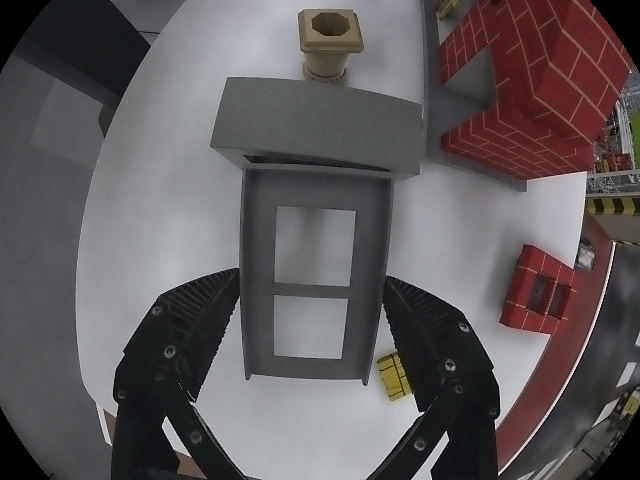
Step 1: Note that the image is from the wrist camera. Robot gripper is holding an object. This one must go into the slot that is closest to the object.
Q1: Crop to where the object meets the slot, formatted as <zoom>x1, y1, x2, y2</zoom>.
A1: <zoom>150, 50, 540, 440</zoom>
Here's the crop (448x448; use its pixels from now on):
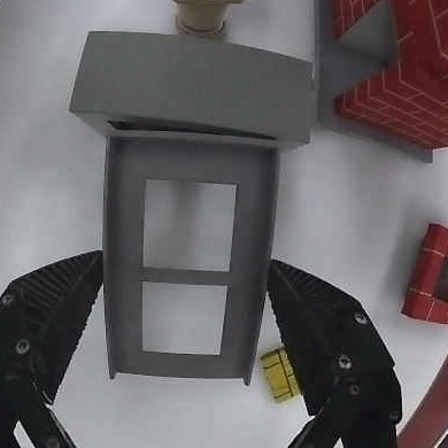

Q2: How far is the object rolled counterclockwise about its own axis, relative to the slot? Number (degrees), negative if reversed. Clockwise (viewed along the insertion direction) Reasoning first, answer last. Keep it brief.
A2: Across its leading end, its midline runs from (113, 133) to (274, 144)
Matched to the slot, that would run from (112, 133) to (273, 144)
So it's rolled about 1° counterclockwise
Answer: 1

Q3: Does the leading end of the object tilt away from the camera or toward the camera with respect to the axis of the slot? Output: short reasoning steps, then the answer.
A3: If it were straight, the object would be seen about 78° from end-on
It's seen about 82° from end-on
Its back end leans 82 - 78 = 4° away from the camera, so its leading end points toward the camera
Answer: Toward

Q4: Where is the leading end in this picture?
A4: (194, 136)

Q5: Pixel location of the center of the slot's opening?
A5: (187, 134)

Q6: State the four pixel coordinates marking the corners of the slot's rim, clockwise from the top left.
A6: (106, 120), (268, 142), (255, 150), (117, 132)

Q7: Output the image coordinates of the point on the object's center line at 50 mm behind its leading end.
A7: (187, 240)

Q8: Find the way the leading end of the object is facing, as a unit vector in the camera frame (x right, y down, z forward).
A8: [0.06, -0.99, -0.14]

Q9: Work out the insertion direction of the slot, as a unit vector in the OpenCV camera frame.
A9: [0.13, -0.99, -0.07]

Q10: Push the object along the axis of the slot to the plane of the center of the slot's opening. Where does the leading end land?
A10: (195, 129)
